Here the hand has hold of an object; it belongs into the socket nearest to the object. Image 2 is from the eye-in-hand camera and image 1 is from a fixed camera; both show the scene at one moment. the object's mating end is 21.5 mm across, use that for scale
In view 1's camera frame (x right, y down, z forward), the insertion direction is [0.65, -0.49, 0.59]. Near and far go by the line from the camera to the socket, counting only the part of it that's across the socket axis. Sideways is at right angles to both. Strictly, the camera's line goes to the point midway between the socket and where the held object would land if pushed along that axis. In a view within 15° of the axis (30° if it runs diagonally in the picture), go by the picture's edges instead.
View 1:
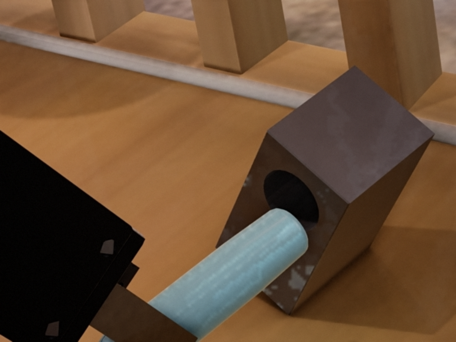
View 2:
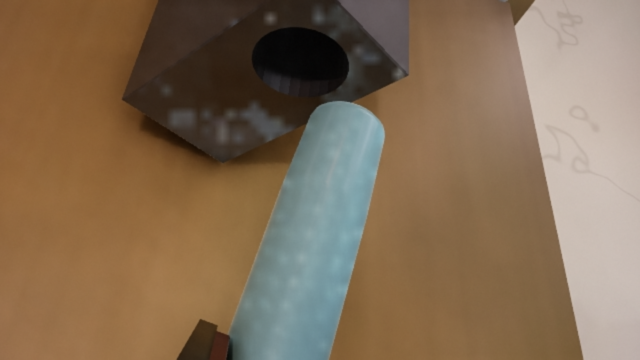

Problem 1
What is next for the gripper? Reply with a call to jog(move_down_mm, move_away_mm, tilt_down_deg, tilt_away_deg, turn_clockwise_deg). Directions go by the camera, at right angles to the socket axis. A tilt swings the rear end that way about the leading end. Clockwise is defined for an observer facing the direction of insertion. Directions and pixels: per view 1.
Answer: jog(-8.0, 12.3, 0, -12, 0)
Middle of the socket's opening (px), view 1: (290, 200)
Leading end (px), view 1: (292, 227)
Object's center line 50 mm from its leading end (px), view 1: (190, 308)
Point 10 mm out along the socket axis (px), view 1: (274, 214)
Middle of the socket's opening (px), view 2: (300, 64)
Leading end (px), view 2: (349, 120)
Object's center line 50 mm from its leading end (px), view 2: (291, 305)
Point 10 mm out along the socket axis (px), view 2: (296, 92)
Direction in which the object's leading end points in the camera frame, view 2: [0.28, -0.85, 0.44]
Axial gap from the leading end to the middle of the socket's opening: 16.1 mm
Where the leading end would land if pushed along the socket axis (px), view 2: (353, 73)
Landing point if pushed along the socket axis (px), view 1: (320, 205)
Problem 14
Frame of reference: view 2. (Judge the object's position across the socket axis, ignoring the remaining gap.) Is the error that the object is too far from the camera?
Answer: Yes
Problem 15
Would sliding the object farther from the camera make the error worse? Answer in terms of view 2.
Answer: Yes
